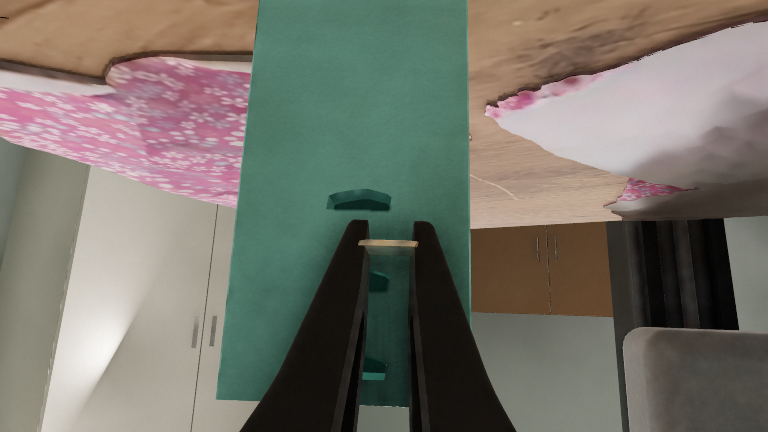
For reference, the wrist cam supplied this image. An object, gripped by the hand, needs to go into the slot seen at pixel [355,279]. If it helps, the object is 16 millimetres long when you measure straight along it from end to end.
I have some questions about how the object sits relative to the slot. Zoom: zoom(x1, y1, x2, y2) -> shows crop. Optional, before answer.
zoom(270, 160, 470, 360)
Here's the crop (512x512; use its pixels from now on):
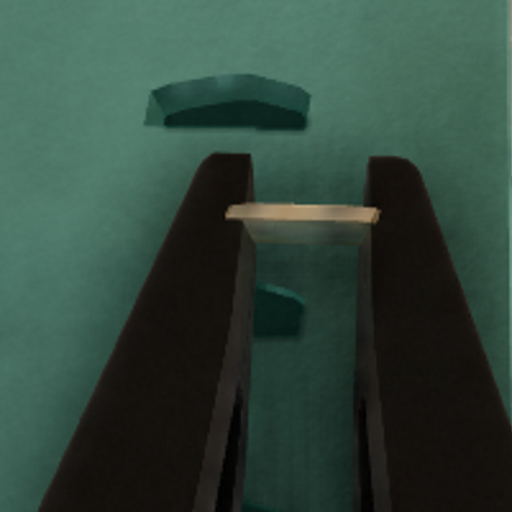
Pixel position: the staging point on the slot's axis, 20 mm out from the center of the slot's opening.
(191, 287)
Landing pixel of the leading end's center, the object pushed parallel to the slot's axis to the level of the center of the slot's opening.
(305, 251)
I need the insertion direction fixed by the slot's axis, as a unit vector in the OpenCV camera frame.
[0.02, 0.21, 0.98]
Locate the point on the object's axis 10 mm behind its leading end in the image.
(302, 221)
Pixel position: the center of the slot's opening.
(218, 305)
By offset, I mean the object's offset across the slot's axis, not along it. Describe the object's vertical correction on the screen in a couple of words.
Move it down
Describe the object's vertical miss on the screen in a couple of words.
Too far up
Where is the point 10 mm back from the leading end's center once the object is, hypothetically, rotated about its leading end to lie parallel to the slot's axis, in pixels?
(301, 218)
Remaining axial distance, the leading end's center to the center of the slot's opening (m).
Can't tell exactly when looking along the axis: roughly 0.0060 to 0.0170 m. A side view would help.
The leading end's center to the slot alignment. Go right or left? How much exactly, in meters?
0.0074 m left
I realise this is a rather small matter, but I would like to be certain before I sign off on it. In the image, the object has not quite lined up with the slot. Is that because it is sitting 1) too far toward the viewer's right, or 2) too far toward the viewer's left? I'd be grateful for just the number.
1
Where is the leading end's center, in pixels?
(303, 237)
